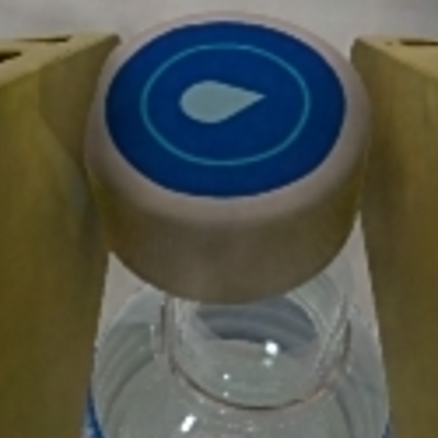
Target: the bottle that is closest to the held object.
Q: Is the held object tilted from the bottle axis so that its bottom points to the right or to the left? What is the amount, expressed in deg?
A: 4 degrees right

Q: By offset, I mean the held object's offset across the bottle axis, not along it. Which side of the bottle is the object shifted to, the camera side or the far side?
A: The camera side, 2 mm.

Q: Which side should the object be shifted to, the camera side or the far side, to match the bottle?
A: The far side, 2 mm.

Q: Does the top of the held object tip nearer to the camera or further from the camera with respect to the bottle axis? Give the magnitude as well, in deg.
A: 1 degree nearer
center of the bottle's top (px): [266, 280]
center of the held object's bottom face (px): [226, 188]
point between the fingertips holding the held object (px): [227, 88]
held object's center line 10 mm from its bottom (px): [225, 133]
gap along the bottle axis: 23 mm
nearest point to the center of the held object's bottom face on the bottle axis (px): [287, 185]
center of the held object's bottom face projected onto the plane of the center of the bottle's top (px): [216, 283]
